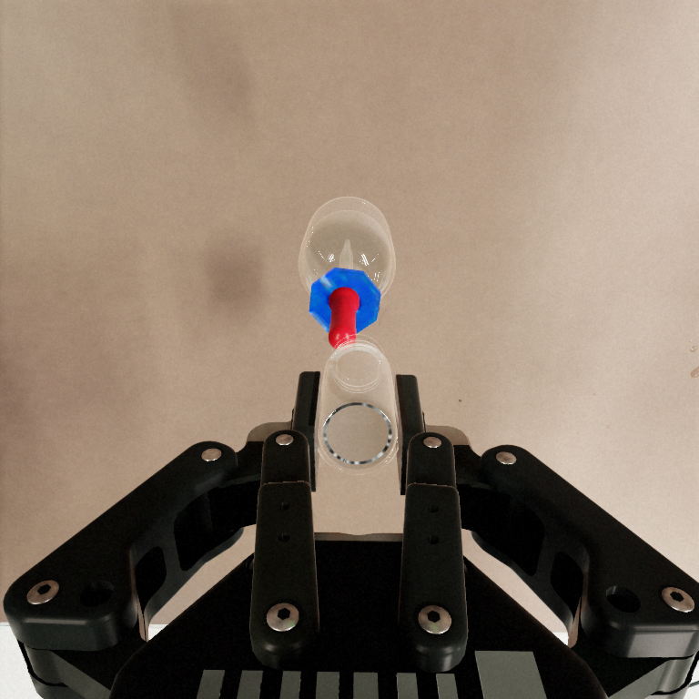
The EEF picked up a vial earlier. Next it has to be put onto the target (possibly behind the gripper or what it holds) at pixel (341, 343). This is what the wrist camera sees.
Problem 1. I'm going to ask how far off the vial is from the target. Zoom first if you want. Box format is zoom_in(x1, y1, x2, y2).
zoom_in(290, 330, 390, 430)
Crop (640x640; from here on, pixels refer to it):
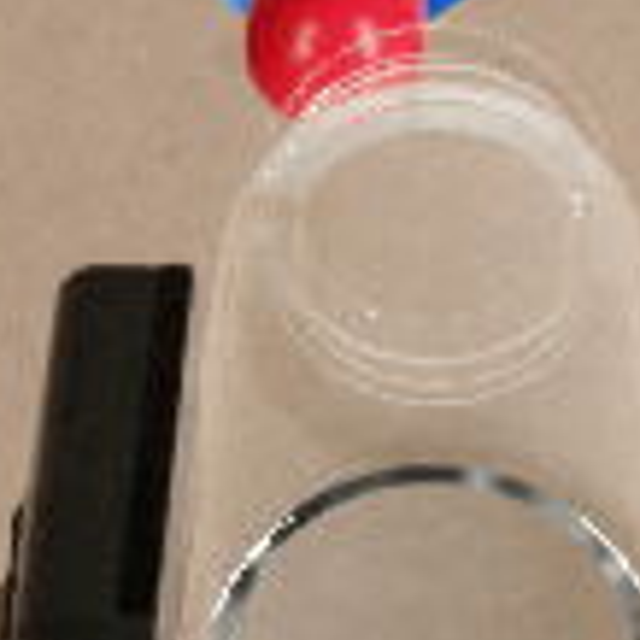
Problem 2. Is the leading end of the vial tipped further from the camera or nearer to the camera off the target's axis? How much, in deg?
12° further
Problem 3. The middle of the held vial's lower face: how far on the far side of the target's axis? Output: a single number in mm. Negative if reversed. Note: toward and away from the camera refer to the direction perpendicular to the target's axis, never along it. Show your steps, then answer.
Leading end at (434, 189), target at (332, 81)
Gap along the axis ≈ 11.1 mm
Pushed straight on, it lands at (434, 104)
Its miss has a component of 20.1 px further from the camera
Scale that way ≈ 12.53 px/mm
Offset = 20.1 / 12.53 = 1.6 mm
Final answer: 1.6
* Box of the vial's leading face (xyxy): [259, 21, 608, 351]
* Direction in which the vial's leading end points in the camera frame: [0.01, -0.31, 0.95]
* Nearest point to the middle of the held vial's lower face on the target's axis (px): (327, 165)
